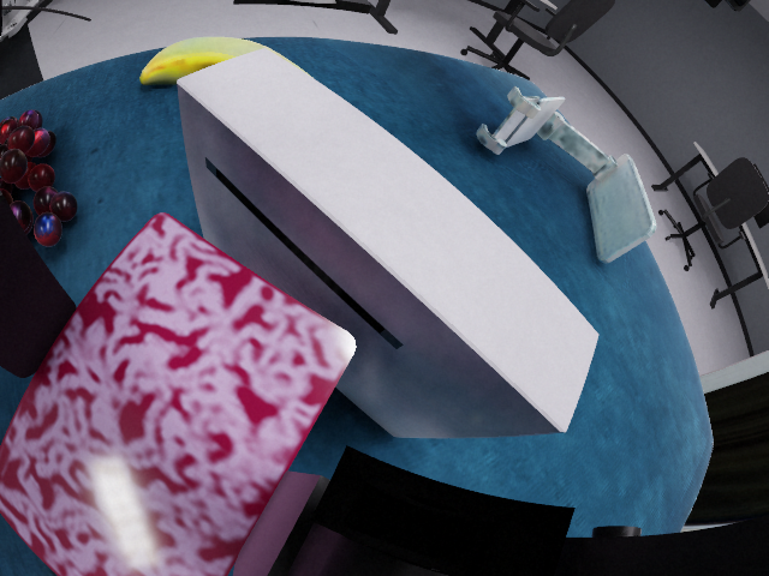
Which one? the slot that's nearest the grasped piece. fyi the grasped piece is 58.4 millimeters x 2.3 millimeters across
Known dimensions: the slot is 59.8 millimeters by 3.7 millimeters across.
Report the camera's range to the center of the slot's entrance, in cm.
7.9 cm

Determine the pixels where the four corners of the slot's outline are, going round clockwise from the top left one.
[215, 167], [385, 329], [379, 333], [216, 177]

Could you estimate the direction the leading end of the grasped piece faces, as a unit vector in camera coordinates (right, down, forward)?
[0.43, -0.75, 0.50]

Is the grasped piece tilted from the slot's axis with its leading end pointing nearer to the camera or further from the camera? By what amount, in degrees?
3.6° further

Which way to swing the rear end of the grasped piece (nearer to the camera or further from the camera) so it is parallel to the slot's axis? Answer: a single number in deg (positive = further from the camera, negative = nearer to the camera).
3.6

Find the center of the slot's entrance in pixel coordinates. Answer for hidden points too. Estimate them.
[289, 244]

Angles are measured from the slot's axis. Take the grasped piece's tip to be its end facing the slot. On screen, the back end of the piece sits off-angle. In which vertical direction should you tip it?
Up

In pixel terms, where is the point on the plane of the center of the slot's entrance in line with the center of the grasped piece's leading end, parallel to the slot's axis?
[286, 241]

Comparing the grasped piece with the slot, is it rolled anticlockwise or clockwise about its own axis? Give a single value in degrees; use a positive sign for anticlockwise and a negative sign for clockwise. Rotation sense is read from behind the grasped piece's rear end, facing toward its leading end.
1.3

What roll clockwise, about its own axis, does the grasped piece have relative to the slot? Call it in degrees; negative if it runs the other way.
-1.3

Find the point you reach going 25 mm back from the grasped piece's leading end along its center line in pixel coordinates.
[181, 363]

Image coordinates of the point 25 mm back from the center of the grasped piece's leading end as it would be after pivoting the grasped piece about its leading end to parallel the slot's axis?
[164, 346]

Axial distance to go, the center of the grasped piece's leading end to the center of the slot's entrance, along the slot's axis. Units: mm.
12 mm

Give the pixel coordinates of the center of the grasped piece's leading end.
[248, 271]
